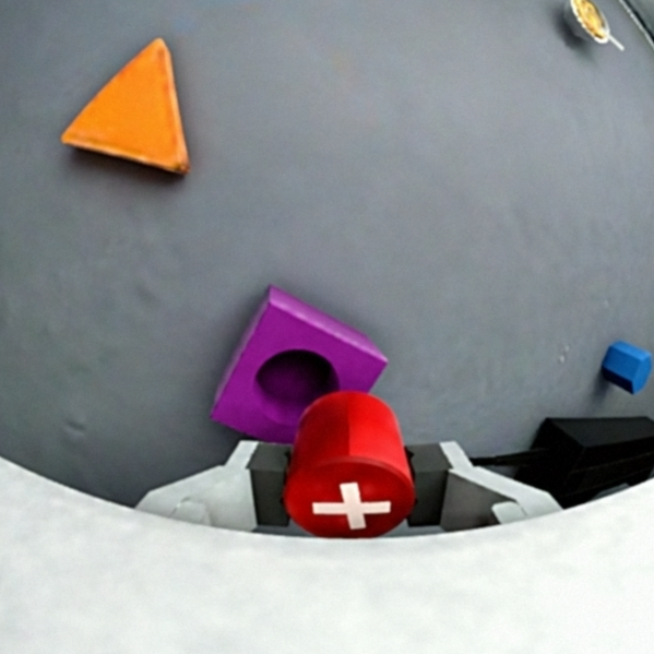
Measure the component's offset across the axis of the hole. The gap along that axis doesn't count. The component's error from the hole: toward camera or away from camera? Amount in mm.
Away from camera, 6 mm.

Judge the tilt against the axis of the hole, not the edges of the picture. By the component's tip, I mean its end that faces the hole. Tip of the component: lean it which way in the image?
Left

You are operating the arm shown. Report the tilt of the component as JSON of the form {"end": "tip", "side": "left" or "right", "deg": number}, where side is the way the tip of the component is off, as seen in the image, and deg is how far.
{"end": "tip", "side": "right", "deg": 12}

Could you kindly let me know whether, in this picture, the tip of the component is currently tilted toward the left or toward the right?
The tip is tilted toward the right.

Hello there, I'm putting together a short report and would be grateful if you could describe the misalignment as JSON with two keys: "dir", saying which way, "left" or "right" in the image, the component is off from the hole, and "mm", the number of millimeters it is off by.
{"dir": "right", "mm": 12}

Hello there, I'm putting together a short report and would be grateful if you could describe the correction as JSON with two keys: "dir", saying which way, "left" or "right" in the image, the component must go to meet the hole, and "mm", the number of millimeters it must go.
{"dir": "left", "mm": 12}

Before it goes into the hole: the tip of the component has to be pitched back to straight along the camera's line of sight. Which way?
Toward the lens
